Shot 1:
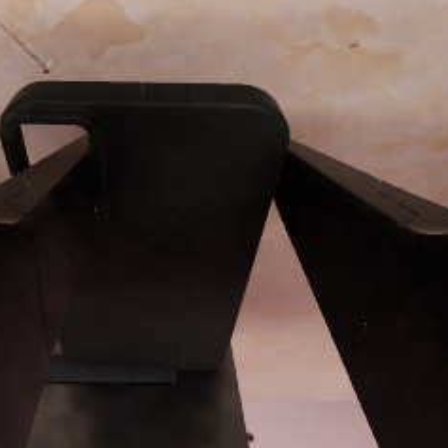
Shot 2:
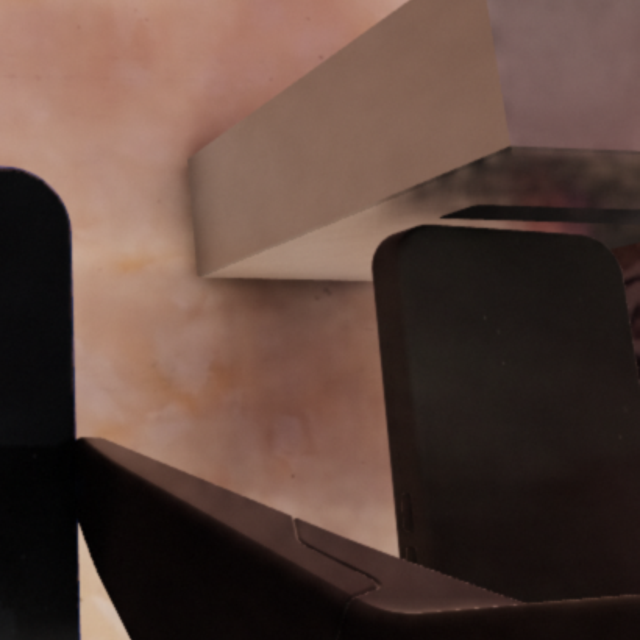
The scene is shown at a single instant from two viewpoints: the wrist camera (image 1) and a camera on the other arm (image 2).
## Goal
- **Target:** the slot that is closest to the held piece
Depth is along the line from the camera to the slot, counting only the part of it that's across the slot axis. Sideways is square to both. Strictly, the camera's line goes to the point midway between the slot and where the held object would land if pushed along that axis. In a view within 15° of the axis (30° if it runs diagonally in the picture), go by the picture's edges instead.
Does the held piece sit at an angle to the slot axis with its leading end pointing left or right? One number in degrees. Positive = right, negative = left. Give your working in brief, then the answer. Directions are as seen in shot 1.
Leading end at [143, 355]
50 mm back along its center line: [142, 301]
If it were straight, that would be at [139, 302]
The difference has a component of 3.2 px right
At about 2.51 px/mm, that's 3.2 / 2.51 = 1.3 mm
Its rear end leans asin(1.3 / 50) = 1° that way, so its leading end points left
Answer: -1
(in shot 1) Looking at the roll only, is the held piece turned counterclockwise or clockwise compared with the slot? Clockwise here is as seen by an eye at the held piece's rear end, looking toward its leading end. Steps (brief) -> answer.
Across its leading end, its midline runs from [80, 352] to [206, 359]
Matched to the slot, that would run from [79, 354] to [206, 356]
So it's rolled about 2° clockwise
Answer: clockwise
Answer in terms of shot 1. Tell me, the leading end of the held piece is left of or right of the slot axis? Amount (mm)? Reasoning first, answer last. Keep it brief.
Leading end at [143, 355], slot at [94, 368]
Gap along the axis ≈ 5.0 mm
Pushed straight in, it lands at [143, 360]
Its miss has a component of 49.4 px right
Scale that way ≈ 2.11 px/mm
Offset = 49.4 / 2.11 = 23.4 mm
Answer: right, 23.4 mm
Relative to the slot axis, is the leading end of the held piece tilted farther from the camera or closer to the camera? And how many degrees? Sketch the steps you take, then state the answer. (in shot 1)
Leading end at [143, 355]
50 mm back along its center line: [142, 301]
If it were straight, that would be at [139, 302]
The difference has a component of 0.1 px farther from the camera
At about 2.56 px/mm, that's 0.1 / 2.56 = 0.0 mm
Its rear end leans asin(0.0 / 50) = 0° that way
Answer: 0°
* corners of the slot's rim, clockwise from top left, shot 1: [20, 353], [173, 354], [175, 384], [12, 383]
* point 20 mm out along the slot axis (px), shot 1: [90, 350]
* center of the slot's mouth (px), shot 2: [572, 215]
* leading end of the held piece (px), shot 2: [491, 232]
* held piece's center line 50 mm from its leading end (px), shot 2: [512, 398]
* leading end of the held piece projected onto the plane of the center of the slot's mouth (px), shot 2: [489, 217]
